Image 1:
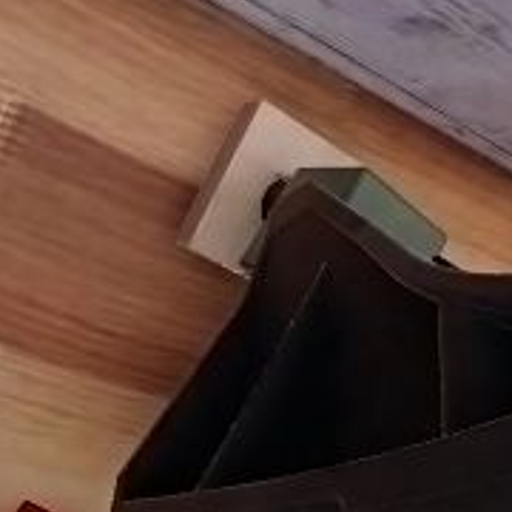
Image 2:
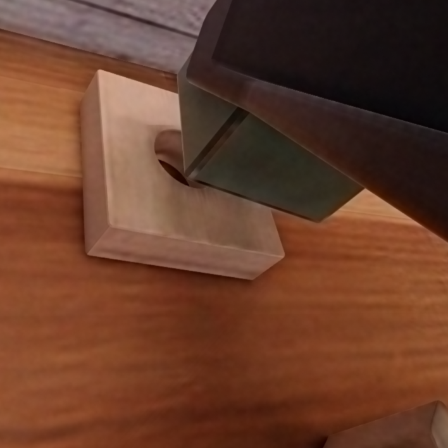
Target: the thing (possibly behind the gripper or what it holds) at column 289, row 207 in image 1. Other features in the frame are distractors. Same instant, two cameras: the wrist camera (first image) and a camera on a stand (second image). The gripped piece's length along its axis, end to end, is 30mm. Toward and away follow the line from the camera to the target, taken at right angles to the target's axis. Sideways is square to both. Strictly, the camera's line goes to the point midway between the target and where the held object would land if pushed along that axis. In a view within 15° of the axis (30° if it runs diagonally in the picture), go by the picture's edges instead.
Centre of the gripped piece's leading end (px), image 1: [309, 245]
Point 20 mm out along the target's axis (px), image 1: [328, 213]
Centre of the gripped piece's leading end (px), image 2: [242, 146]
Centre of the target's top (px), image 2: [187, 156]
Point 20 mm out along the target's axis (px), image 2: [239, 96]
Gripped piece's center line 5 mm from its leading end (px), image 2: [258, 130]
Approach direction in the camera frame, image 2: [-0.44, 0.62, 0.65]
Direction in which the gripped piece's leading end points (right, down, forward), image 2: [-0.43, 0.63, 0.65]
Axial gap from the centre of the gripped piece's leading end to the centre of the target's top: 15 mm
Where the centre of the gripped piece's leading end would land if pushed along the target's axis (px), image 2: [201, 189]
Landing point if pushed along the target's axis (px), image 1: [281, 238]
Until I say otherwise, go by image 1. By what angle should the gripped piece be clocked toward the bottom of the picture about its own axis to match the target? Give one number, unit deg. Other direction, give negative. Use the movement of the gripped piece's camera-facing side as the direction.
8
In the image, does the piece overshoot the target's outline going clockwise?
Yes.
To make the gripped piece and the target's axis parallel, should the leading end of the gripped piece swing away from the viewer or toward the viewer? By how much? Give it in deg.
0°
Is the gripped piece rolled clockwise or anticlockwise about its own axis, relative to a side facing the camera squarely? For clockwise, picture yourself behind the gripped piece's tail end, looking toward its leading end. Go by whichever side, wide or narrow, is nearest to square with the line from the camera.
Clockwise
